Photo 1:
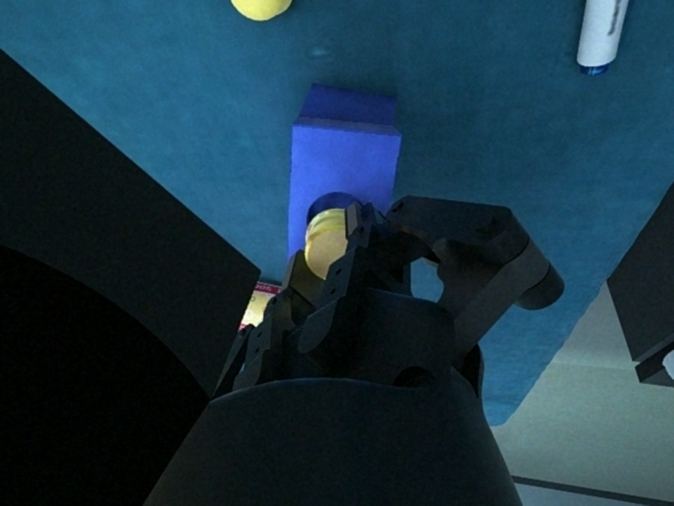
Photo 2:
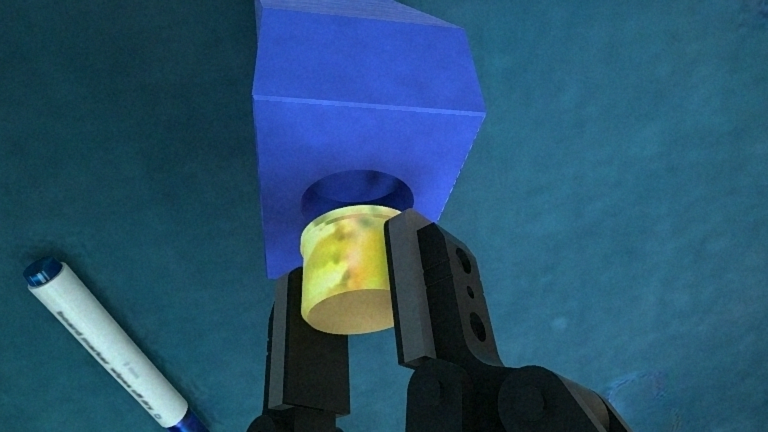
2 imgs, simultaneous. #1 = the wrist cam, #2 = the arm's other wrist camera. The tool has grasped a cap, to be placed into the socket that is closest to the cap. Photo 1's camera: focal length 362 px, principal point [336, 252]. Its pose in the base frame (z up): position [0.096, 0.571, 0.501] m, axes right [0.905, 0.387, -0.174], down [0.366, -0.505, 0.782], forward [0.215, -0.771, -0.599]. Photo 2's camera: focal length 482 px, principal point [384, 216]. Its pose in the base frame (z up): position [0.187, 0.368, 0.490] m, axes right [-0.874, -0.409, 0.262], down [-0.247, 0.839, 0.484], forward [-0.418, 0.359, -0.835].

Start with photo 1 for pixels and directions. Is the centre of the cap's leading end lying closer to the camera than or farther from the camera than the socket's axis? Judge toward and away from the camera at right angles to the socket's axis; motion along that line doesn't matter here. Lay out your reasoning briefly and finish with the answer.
Photo 1: leading end at [336, 237], socket at [336, 221]
Photo 2: leading end at [359, 238], socket at [357, 206]
Let g be the gap along the axis, d the offset away from photo 1's camera, and s the offset to the right in photo 1
s ≈ -0.1 mm
In photo 1 it looks 8.5 mm out along the axis: 0.37 g + 0.93 d = 8.5
In photo 2 it looks 9.1 mm out along the axis: 0.81 g - 0.58 d - 0.03 s = 9.1
Solving: g = 13.8 mm, d = 3.6 mm
=> Farther
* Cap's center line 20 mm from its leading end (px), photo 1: [336, 253]
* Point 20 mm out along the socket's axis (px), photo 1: [336, 235]
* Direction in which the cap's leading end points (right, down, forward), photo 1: [0.01, -0.45, 0.89]
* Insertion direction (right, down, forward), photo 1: [0.00, -0.45, 0.89]
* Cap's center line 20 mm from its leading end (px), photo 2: [363, 303]
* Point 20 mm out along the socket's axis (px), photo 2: [359, 263]
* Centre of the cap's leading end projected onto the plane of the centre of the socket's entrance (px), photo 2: [358, 198]
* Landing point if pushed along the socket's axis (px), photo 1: [336, 227]
